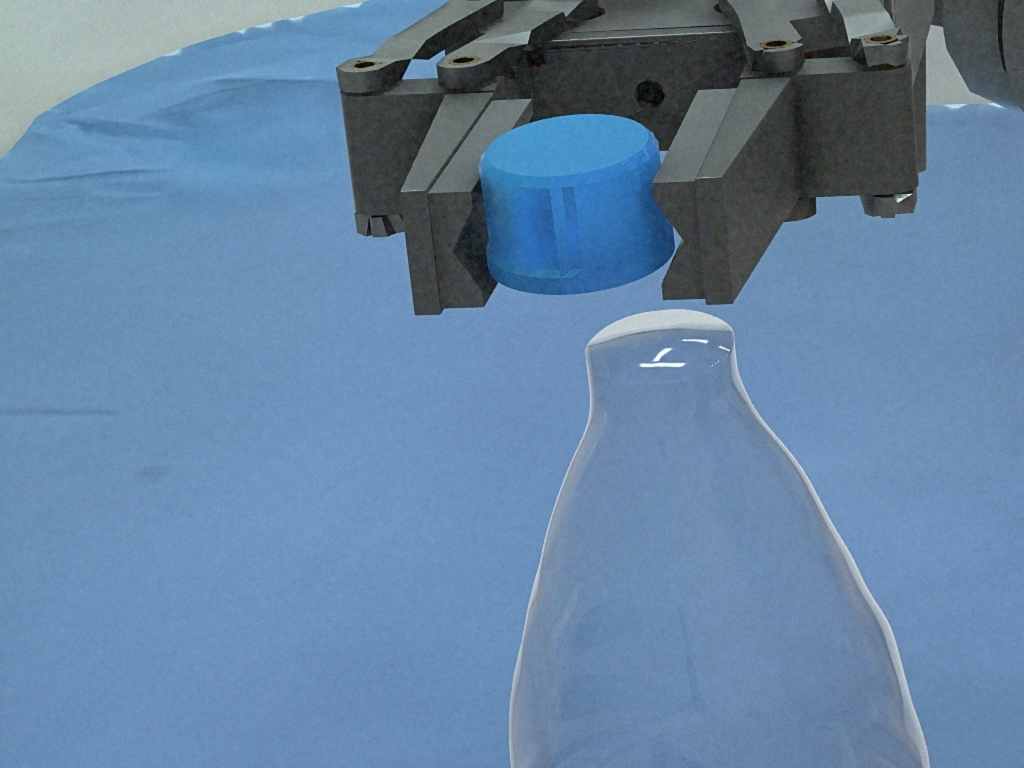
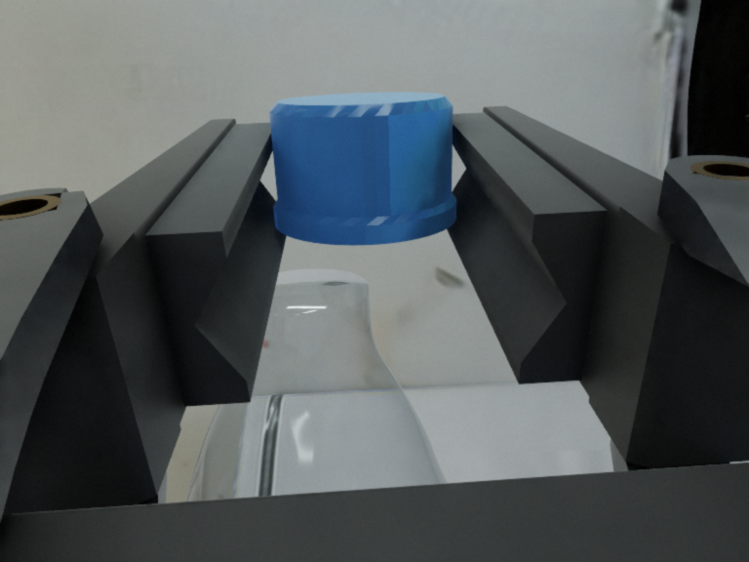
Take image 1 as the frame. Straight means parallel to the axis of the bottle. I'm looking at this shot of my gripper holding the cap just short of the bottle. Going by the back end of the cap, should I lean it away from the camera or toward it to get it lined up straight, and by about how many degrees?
Toward the camera, 3°
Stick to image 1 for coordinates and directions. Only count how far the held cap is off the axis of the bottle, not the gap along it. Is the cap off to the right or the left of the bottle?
It's off to the left.
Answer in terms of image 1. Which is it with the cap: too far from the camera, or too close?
Too far from the camera, 8 mm.
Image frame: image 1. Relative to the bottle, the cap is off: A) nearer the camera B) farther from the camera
B
